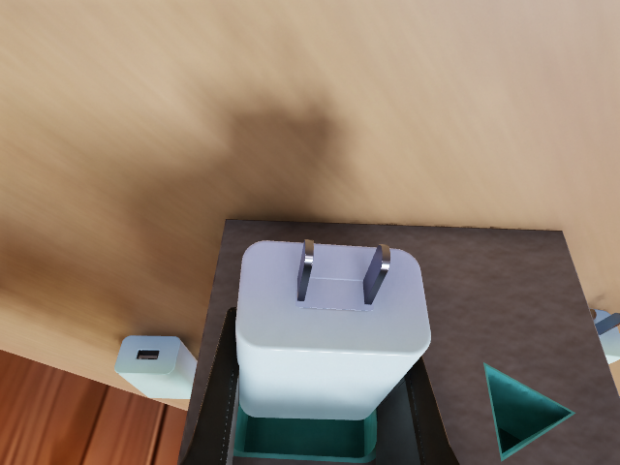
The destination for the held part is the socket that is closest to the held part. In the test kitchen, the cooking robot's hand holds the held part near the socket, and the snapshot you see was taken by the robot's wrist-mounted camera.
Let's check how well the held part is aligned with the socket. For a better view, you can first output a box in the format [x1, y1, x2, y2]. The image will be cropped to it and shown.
[160, 165, 460, 465]
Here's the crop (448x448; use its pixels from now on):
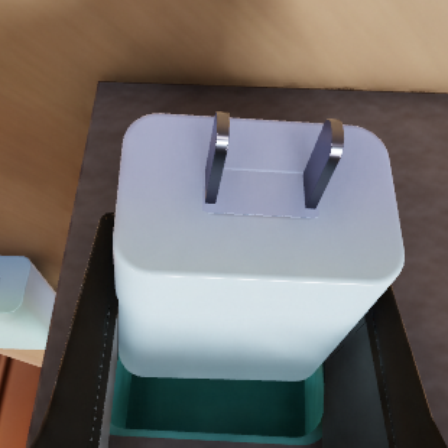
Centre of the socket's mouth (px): (213, 350)
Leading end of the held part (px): (220, 313)
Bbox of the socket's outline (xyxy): [94, 274, 325, 439]
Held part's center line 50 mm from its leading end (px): (263, 183)
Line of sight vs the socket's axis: 16°
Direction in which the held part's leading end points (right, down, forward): [-0.11, 0.58, 0.81]
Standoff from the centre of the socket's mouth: 10 mm
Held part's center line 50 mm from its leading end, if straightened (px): (215, 180)
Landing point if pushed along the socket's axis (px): (220, 330)
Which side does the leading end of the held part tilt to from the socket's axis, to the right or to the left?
Left
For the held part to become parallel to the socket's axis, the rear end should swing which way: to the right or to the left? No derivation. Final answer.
Left
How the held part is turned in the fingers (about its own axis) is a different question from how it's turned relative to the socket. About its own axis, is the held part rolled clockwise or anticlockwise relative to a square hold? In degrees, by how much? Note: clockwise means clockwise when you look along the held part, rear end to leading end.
Clockwise, 1°
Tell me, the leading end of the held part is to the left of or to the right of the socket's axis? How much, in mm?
Right, 2 mm
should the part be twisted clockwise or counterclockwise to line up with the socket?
clockwise
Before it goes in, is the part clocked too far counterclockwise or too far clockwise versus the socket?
counterclockwise
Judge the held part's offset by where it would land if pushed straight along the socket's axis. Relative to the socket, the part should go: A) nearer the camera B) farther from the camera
A
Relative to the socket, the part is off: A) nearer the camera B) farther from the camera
B
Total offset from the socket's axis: 4 mm
